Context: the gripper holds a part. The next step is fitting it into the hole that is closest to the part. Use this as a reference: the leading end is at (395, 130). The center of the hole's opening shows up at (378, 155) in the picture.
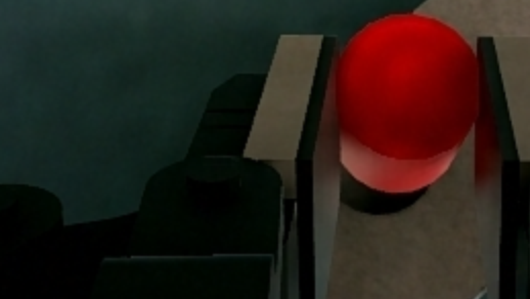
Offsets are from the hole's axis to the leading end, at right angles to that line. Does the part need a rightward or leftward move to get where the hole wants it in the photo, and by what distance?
Leftward, 3 mm
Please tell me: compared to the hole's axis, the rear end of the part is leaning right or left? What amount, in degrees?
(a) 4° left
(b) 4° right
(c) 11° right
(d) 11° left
b
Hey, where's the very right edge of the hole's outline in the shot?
(438, 155)
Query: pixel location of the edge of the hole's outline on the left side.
(319, 155)
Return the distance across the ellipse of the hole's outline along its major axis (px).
118 px
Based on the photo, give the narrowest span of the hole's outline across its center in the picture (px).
115 px
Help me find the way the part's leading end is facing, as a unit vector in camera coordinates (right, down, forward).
[-0.05, 0.30, 0.95]
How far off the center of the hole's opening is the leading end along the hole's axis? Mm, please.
Hard to tell when looking along the axis: probably 16 to 37 mm. A look from the side would help.
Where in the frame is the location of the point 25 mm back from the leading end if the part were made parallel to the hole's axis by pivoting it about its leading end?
(394, 88)
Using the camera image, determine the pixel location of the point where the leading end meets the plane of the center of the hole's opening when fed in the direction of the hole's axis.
(396, 161)
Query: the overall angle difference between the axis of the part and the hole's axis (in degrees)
4°
